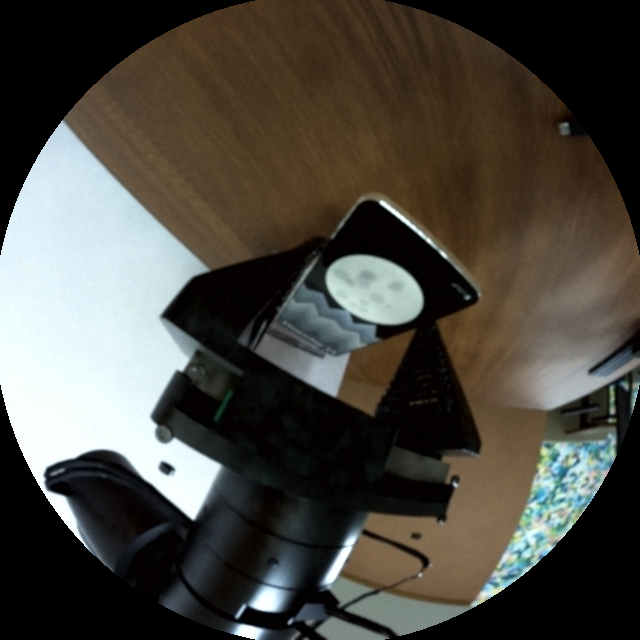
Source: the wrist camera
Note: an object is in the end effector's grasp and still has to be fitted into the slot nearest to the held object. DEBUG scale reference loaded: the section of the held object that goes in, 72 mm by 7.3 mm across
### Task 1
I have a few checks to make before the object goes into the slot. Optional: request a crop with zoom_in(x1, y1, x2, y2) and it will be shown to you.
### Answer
zoom_in(180, 170, 500, 490)
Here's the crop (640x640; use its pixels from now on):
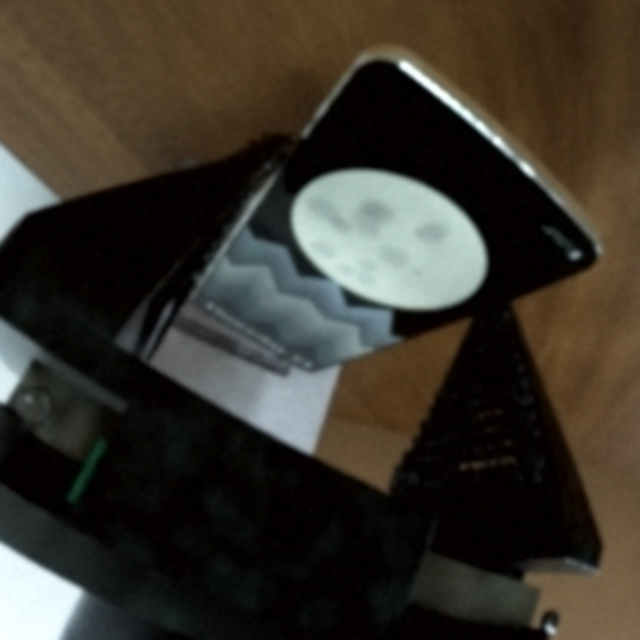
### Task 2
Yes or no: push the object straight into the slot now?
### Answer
No. Swing the object's back end 2° toward the bottom of the picture, pivoting on its leading end. Twist it 6° counterclockwise, as seen from its back end. Shift the object 2.3 mm left and 1.2 mm toward the bottom of the picture. Then push it straight in.
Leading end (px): (252, 334)
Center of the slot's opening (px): (232, 346)
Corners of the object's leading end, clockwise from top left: (200, 294), (308, 360), (303, 372), (193, 306)
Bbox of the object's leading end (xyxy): [193, 294, 308, 372]
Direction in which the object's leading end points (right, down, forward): [-0.37, 0.29, 0.88]
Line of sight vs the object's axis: 23°
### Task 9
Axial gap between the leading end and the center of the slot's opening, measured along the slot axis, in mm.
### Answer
Unclear from this far: roughly 19 to 45 mm. A closer look would help.
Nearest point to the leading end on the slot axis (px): (248, 336)
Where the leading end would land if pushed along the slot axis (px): (236, 344)
